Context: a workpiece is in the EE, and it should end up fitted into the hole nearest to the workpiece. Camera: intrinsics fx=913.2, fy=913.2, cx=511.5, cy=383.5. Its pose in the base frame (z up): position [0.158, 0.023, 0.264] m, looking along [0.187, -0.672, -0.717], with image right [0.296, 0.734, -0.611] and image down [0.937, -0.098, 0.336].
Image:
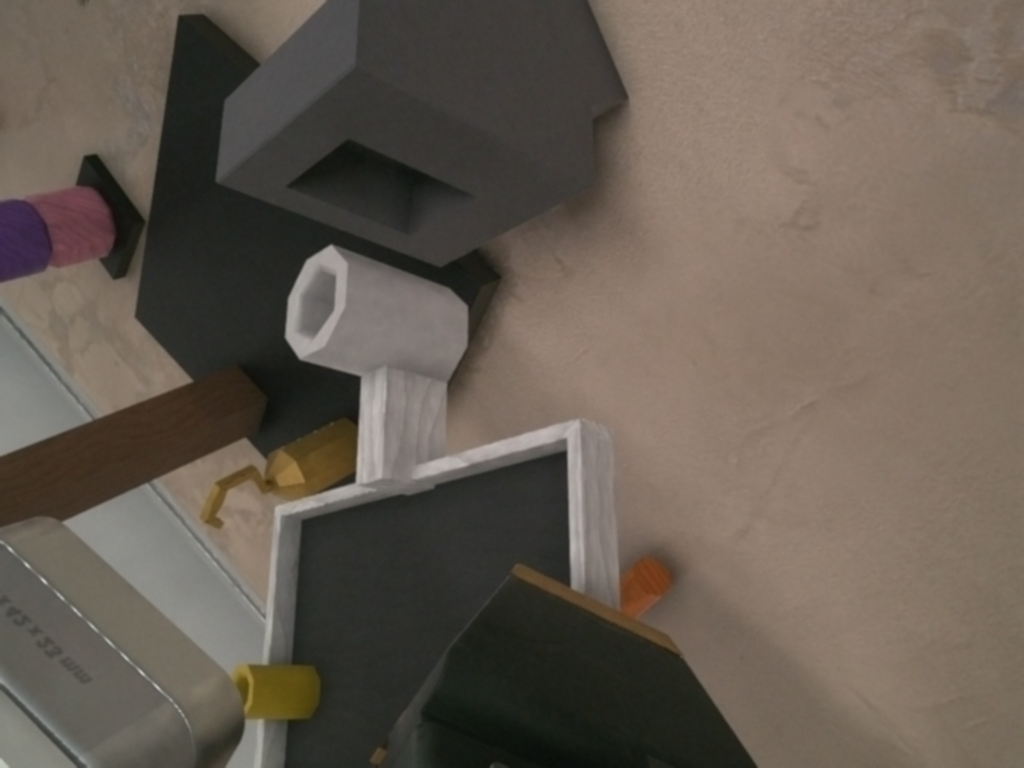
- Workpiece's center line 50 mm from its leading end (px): (373, 439)
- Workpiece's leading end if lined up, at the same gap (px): (378, 267)
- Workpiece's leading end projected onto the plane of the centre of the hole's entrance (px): (384, 199)
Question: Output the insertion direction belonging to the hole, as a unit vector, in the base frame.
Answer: [-0.83, -0.12, -0.54]
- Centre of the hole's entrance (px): (382, 191)
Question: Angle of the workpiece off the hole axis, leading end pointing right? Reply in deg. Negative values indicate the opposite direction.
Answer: 0
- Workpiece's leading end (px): (380, 274)
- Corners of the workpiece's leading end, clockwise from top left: (303, 261), (333, 242), (453, 287), (421, 302)
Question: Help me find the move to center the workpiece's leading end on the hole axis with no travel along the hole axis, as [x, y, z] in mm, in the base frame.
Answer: [-2.2, 3.2, 2.7]
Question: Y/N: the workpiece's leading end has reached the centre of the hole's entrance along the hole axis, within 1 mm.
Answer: No
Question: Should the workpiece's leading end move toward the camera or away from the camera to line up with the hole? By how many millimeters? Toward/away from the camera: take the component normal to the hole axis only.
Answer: Toward, 4.7 mm
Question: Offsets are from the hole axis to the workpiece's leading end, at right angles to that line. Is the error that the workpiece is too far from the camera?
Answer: Yes
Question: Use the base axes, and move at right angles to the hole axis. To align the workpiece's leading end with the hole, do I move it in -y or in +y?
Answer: +y
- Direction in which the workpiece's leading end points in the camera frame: [0.00, -0.95, 0.33]
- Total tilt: 0°
